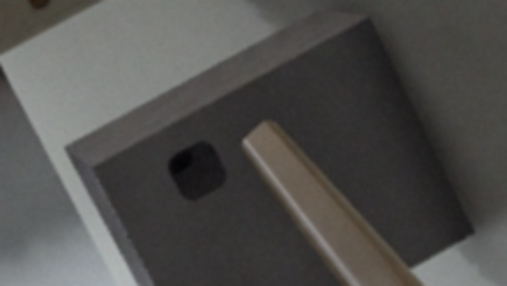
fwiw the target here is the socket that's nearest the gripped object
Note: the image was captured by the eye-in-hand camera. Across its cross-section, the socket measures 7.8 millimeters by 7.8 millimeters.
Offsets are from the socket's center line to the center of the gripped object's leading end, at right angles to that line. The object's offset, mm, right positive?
5.3 mm

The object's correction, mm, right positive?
-5.3 mm

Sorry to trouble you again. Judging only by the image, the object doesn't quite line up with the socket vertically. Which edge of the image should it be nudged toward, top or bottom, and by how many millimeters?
Bottom, 6.0 mm

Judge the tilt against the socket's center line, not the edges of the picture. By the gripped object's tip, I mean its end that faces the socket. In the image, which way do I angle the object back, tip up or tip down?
Tip down

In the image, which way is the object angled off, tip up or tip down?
Tip up

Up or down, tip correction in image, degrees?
Down 4°

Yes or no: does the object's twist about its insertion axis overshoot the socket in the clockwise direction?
No

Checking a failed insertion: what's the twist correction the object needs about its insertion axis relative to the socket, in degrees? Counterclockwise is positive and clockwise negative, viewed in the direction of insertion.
-16°

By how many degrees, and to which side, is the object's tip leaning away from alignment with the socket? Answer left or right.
5 degrees, right
